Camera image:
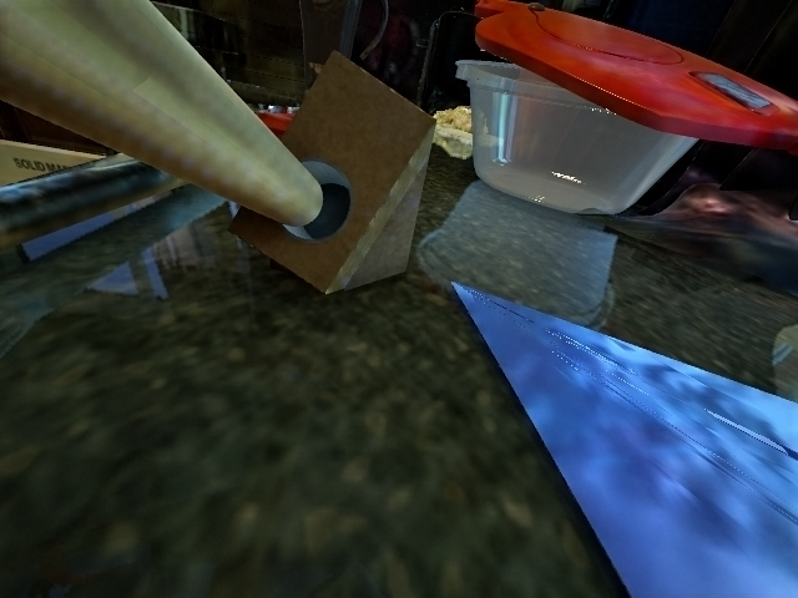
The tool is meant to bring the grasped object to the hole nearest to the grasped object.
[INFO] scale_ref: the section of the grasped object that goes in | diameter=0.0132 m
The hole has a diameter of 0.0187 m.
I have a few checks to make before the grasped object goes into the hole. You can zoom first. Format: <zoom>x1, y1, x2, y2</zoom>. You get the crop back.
<zoom>100, 20, 380, 300</zoom>
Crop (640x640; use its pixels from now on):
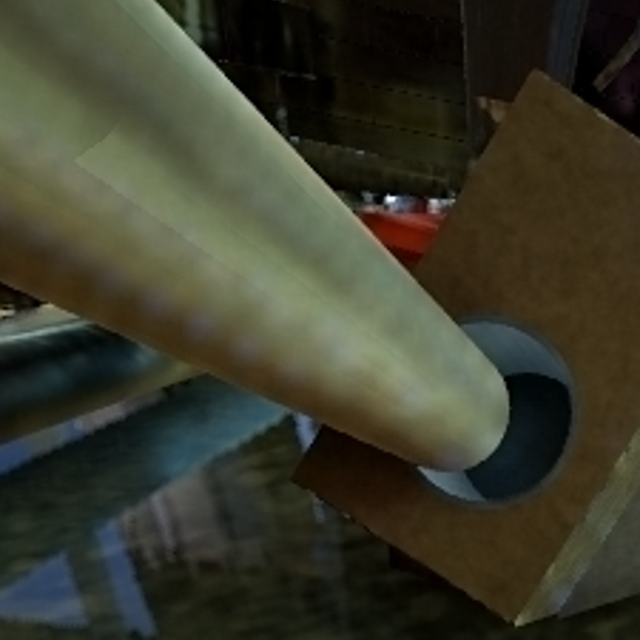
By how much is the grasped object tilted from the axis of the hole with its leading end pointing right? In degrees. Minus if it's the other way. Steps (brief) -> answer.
Leading end at (450, 410)
30 mm back along its center line: (293, 305)
If it were straight, that would be at (295, 311)
The difference has a component of 1.9 px left
At about 15.53 px/mm, that's 1.9 / 15.53 = 0.1 mm
Its rear end leans asin(0.1 / 30) = 0° that way
So: 0
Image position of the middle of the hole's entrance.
(484, 413)
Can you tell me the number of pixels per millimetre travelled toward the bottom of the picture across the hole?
9.6
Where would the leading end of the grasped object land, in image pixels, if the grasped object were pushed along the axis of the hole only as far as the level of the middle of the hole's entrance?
(456, 414)
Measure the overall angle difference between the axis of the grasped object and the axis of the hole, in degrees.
1 degree
